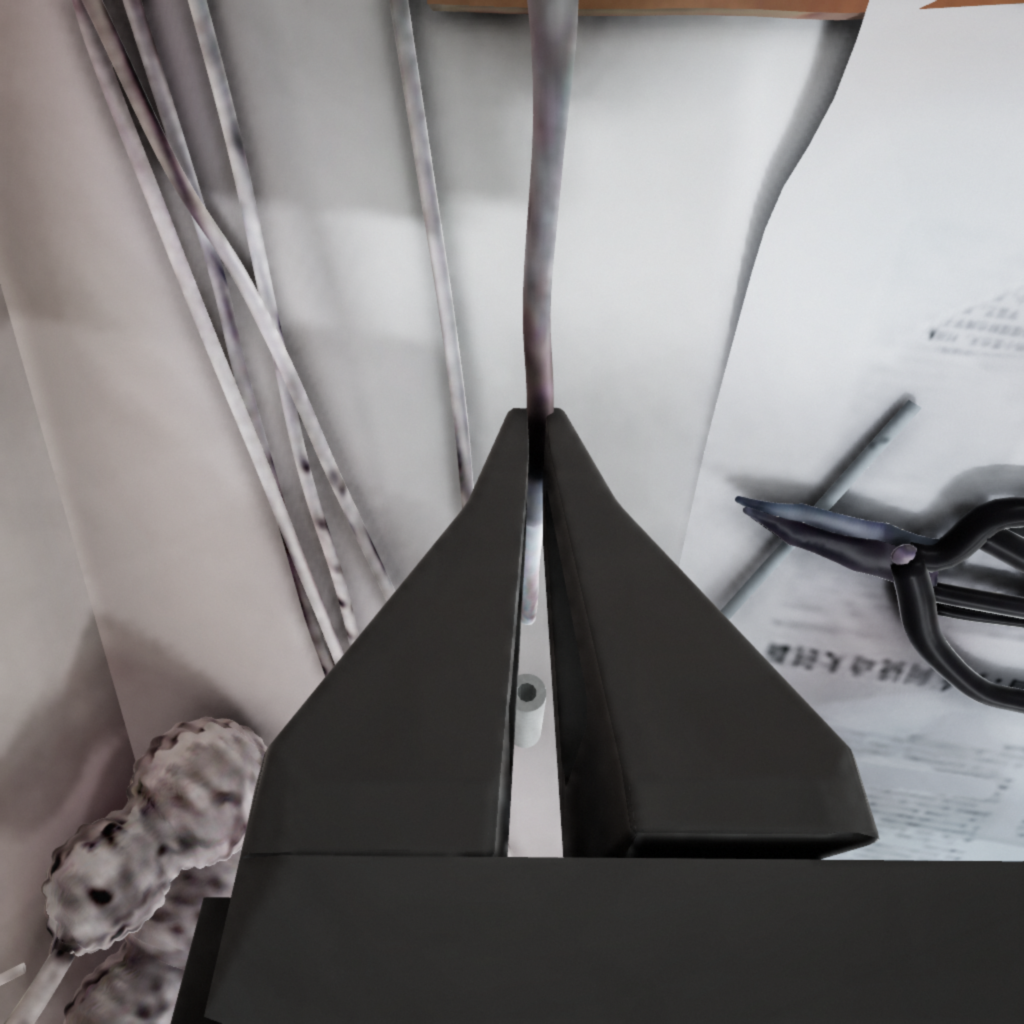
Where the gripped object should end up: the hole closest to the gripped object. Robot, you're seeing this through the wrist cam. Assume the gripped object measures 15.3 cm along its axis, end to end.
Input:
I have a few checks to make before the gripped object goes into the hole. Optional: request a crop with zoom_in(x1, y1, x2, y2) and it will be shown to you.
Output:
zoom_in(440, 530, 630, 720)
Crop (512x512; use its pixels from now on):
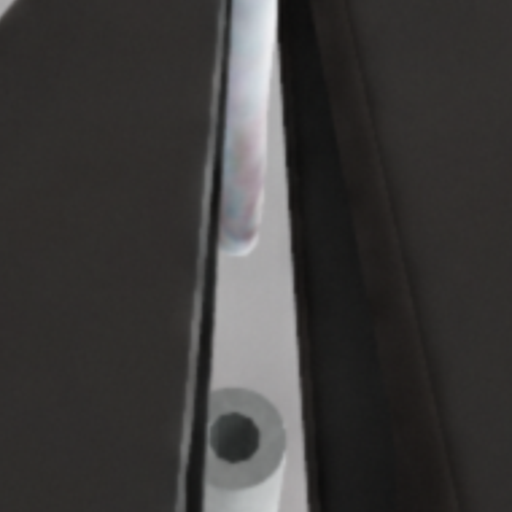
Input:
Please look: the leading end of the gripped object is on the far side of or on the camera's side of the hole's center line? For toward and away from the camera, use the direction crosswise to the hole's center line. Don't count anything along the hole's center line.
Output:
Far side
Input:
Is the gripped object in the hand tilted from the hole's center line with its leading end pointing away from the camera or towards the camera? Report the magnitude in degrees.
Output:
0.5° towards
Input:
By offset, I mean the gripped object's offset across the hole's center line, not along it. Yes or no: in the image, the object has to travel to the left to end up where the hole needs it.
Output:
No
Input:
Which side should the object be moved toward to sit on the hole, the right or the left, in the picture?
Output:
right
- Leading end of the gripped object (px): [236, 236]
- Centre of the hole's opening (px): [234, 437]
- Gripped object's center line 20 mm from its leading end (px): [238, 144]
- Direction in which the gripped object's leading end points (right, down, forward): [0.01, 0.59, 0.81]
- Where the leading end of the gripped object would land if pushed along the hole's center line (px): [229, 365]
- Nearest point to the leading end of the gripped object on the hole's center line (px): [242, 317]
